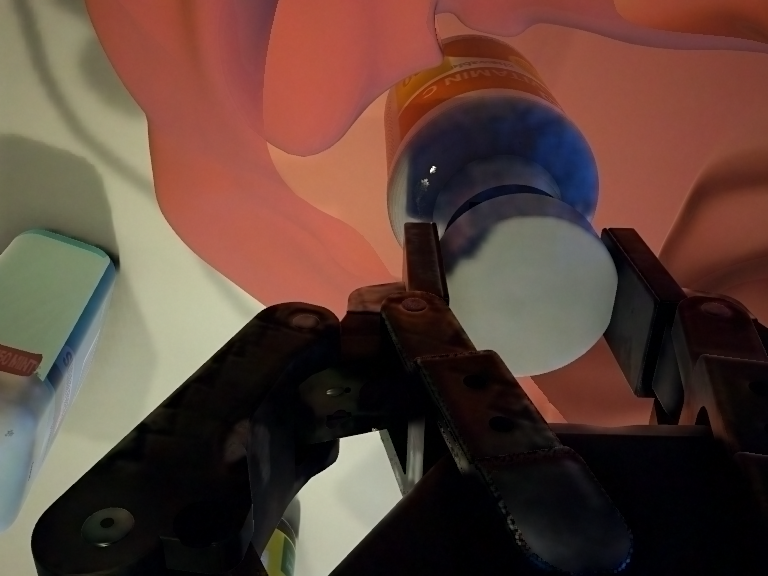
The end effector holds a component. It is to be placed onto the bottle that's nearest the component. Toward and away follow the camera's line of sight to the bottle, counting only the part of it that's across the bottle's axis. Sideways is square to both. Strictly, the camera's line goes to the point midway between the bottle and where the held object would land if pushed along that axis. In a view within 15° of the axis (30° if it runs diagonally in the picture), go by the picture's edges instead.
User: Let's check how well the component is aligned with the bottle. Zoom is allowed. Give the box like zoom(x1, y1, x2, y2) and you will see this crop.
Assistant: zoom(340, 110, 640, 410)
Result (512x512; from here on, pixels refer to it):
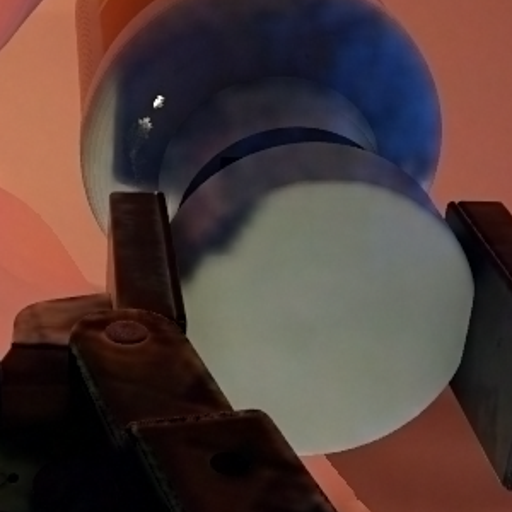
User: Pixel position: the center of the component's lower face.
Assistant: [300, 282]
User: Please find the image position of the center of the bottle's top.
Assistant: [285, 229]
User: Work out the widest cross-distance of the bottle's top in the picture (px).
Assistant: 227
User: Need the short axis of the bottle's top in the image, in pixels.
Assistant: 191
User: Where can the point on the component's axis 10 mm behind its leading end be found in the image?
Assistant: [314, 318]
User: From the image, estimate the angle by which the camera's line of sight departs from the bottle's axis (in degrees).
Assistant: 31
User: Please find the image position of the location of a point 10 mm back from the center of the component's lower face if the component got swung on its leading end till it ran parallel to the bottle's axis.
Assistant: [314, 323]
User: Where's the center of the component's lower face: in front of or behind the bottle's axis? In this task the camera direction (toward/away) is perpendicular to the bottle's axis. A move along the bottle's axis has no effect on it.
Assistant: behind
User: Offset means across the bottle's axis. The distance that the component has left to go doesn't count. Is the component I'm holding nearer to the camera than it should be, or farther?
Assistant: It's farther than it should be.
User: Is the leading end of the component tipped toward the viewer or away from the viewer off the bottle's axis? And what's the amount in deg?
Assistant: 4° away
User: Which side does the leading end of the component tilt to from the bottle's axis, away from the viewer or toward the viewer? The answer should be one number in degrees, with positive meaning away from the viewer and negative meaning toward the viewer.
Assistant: 4
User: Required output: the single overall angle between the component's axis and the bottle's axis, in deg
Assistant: 4
